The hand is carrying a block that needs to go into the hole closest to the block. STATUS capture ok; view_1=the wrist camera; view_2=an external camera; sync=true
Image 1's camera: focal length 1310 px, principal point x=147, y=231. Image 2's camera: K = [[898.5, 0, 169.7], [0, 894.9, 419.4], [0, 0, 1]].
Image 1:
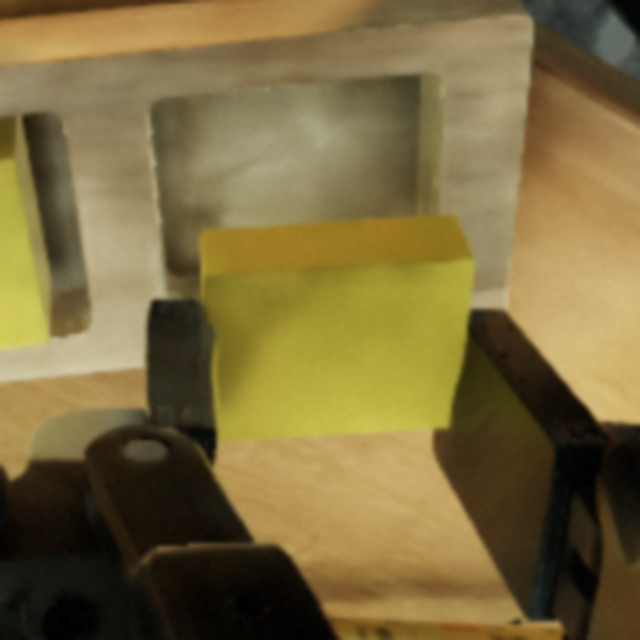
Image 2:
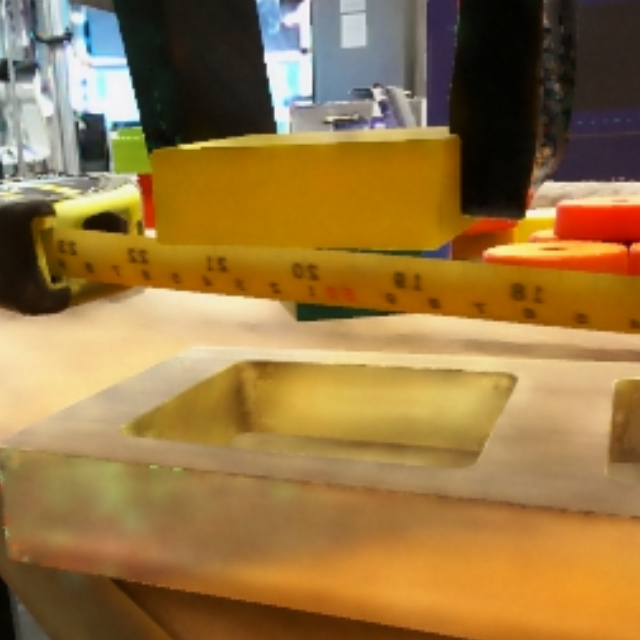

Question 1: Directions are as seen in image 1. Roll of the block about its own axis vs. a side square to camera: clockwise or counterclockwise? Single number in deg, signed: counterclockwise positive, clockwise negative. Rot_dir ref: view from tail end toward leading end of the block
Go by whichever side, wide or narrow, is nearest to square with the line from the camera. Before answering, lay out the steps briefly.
Across its leading end, its midline runs from x=199, y=313 to x=450, y=298
Square to the camera, that would run from x=202, y=332 to x=449, y=279
So it's rolled about 11° clockwise
Answer: -11

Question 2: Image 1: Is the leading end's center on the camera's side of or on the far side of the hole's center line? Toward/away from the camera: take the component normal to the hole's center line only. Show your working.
Image 1: leading end at x=324, y=306, hole at x=297, y=204
Image 2: leading end at x=328, y=230, hole at x=329, y=403
Let g be the gap along the axis, d the offset away from image 1's camera, and s the offset to the right in image 1
s ≈ 0.1 mm
In image 1 it looks 13.5 mm out along the axis: 0.56 g + 0.83 d = 13.5
In image 2 it looks 20.4 mm out along the axis: 0.96 g + 0.28 d + 0.03 s = 20.4
Solving: g = 20.5 mm, d = 2.4 mm
Answer: Far side

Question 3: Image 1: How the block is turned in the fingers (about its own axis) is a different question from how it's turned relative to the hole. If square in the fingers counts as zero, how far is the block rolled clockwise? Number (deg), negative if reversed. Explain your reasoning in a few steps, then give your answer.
Across its leading end, its midline runs from x=199, y=313 to x=450, y=298
Square in the fingers, that would run from x=199, y=301 to x=448, y=310
So it's rolled about 7° counterclockwise
Answer: -7

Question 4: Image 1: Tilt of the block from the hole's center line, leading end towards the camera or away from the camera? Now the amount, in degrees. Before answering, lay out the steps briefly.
If it were straight, the block would be seen about 39° from end-on
It's seen about 36° from end-on
Its tail end leans 39 - 36 = 3° towards the camera, so its leading end points away from the camera
Answer: Away, 3 degrees

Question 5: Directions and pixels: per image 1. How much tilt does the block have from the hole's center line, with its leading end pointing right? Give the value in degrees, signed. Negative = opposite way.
+1

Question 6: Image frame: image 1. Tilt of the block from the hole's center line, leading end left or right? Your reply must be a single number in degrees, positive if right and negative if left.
+1

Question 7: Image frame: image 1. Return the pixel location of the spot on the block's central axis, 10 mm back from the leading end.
x=335, y=353

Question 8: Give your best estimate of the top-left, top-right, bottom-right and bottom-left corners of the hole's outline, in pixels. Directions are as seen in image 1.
x=145, y=99, x=442, y=69, x=432, y=299, x=168, y=325

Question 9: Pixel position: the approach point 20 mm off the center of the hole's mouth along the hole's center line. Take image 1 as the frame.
x=319, y=289

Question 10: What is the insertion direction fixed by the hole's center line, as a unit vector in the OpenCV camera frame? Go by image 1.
[-0.05, -0.56, 0.83]

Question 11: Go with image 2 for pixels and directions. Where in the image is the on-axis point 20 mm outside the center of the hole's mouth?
x=326, y=237

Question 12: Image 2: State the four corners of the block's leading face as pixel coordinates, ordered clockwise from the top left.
x=155, y=246, x=246, y=214, x=491, y=215, x=444, y=251

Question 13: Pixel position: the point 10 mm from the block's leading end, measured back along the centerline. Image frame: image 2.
x=328, y=141

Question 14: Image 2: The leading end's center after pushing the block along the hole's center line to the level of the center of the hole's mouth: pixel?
x=331, y=398

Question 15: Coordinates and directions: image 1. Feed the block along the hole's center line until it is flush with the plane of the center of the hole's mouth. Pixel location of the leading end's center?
x=301, y=218

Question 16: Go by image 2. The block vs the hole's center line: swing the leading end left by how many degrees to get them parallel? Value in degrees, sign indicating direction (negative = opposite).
-1
